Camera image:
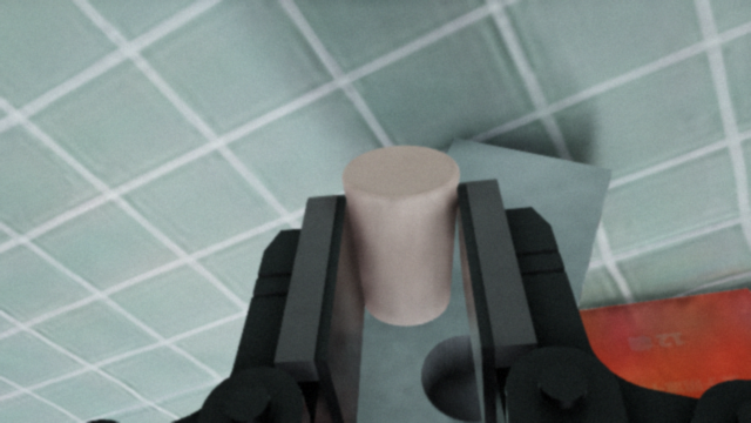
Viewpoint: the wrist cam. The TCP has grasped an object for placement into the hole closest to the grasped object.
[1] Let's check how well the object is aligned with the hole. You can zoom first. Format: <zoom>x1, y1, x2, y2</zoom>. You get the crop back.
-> <zoom>280, 33, 670, 423</zoom>
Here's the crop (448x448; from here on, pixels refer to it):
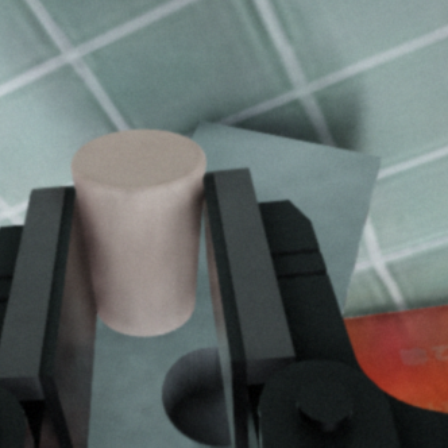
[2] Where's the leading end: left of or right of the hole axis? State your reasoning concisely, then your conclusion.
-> Leading end at (145, 305), hole at (217, 394)
Gap along the axis ≈ 31.5 mm
Pushed straight in, it lands at (152, 404)
Its miss has a component of 65.4 px left
Scale that way ≈ 5.23 px/mm
Offset = 65.4 / 5.23 = 12.5 mm
=> left
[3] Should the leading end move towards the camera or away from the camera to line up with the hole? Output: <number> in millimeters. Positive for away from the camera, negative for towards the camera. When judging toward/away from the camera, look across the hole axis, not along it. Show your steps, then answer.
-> Leading end at (145, 305), hole at (217, 394)
Gap along the axis ≈ 31.5 mm
Pushed straight in, it lands at (152, 404)
Its miss has a component of 11.5 px towards the camera
Scale that way ≈ 4.68 px/mm
Offset = 11.5 / 4.68 = 2.5 mm
=> 2.5
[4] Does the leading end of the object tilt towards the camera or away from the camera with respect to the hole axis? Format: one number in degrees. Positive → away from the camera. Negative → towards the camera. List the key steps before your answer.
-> If it were straight, the object would be seen about 37° from end-on
It's seen about 51° from end-on
Its back end leans 51 - 37 = 14° away from the camera, so its leading end points towards the camera
=> -14
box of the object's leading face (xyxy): [95, 275, 195, 338]
